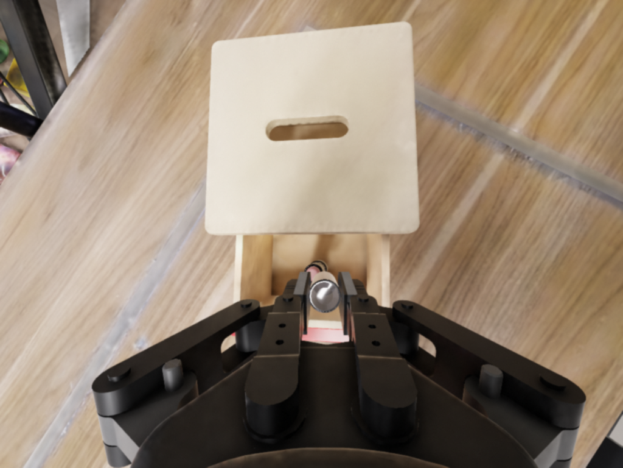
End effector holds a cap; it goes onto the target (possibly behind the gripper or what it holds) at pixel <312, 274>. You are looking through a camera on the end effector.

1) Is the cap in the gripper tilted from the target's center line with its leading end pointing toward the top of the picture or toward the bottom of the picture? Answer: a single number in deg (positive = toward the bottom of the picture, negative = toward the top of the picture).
-0.5

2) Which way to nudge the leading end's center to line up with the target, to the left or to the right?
left

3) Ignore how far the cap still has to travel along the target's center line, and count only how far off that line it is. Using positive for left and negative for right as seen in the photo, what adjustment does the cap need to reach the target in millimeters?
+9 mm

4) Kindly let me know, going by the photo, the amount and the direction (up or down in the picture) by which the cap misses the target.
Down, 7 mm

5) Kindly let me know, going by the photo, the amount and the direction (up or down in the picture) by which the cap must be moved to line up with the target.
Up, 7 mm

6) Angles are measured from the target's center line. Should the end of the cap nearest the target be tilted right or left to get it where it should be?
right

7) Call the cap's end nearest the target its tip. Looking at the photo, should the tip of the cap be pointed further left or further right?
It should be pointed further right.

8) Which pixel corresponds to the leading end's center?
(324, 283)

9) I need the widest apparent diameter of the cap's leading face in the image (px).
24

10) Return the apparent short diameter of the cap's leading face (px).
24

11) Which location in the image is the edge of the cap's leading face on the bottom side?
(324, 295)

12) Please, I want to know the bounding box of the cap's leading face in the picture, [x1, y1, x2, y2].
[312, 271, 336, 295]

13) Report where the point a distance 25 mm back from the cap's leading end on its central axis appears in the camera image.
(324, 288)

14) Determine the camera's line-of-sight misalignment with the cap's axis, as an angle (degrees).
7.0

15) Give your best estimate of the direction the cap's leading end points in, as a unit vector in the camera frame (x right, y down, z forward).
[0.05, 0.08, 1.00]

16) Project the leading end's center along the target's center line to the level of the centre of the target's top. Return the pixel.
(324, 283)

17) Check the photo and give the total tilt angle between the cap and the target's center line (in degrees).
3.9
